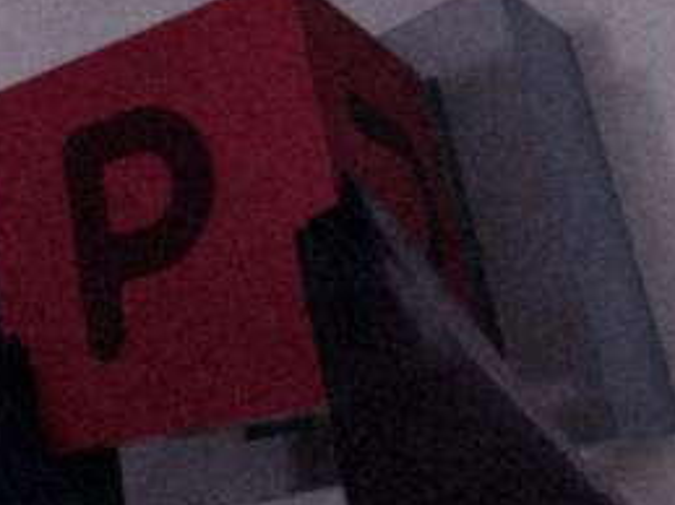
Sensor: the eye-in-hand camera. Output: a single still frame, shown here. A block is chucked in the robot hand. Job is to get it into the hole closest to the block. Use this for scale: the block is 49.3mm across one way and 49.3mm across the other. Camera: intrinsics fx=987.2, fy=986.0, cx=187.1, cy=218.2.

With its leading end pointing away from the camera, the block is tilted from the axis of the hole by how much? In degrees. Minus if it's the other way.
+11

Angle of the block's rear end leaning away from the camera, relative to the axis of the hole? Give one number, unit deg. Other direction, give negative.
-11

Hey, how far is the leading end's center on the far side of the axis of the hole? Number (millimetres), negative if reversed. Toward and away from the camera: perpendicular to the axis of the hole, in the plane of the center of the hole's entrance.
-1

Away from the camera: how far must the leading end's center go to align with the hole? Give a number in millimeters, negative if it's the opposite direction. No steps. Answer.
+1

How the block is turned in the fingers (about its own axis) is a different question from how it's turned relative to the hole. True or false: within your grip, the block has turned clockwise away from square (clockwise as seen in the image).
True

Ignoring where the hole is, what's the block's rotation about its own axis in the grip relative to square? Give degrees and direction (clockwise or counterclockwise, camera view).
8° clockwise

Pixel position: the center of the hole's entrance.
[336, 266]

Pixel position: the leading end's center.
[309, 260]

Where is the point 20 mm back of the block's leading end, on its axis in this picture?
[254, 249]

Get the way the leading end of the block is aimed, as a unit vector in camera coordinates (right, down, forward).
[0.51, 0.12, 0.85]

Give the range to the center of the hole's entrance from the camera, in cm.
17.1 cm

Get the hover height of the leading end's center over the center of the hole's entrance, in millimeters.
9

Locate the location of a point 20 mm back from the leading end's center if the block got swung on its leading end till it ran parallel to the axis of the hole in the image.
[233, 246]

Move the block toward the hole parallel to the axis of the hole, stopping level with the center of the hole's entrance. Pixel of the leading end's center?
[339, 266]

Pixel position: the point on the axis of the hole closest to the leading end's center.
[305, 261]
